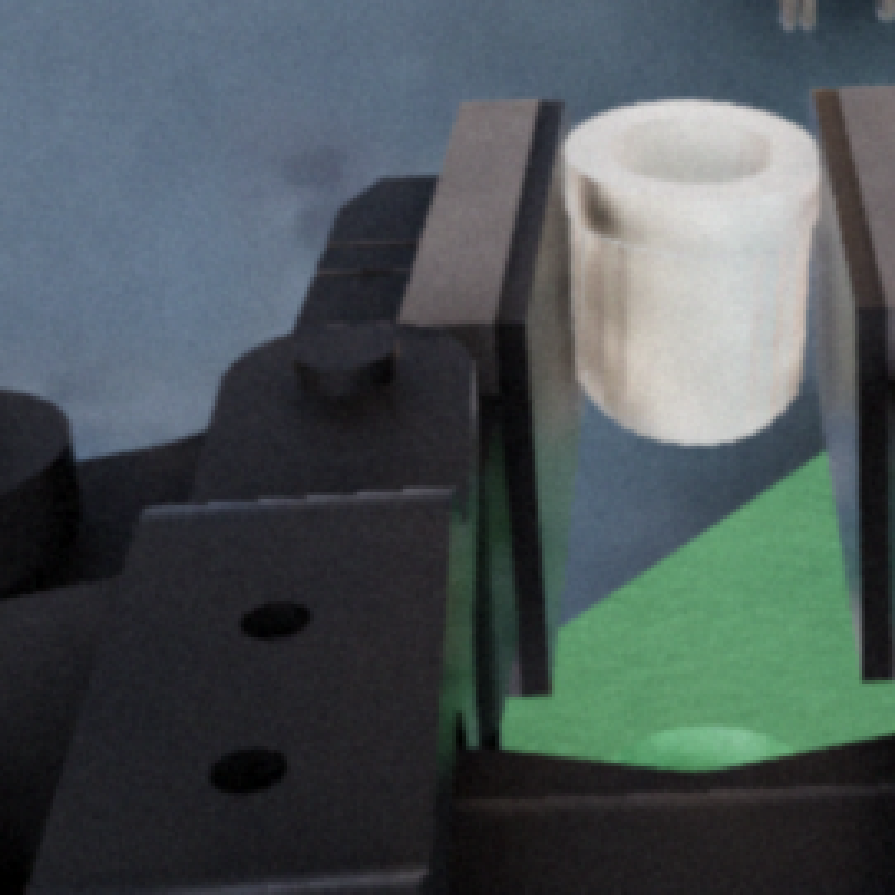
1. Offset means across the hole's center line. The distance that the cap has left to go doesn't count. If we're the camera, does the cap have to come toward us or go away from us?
away from us
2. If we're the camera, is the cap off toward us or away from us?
toward us
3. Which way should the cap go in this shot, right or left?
It should go right.
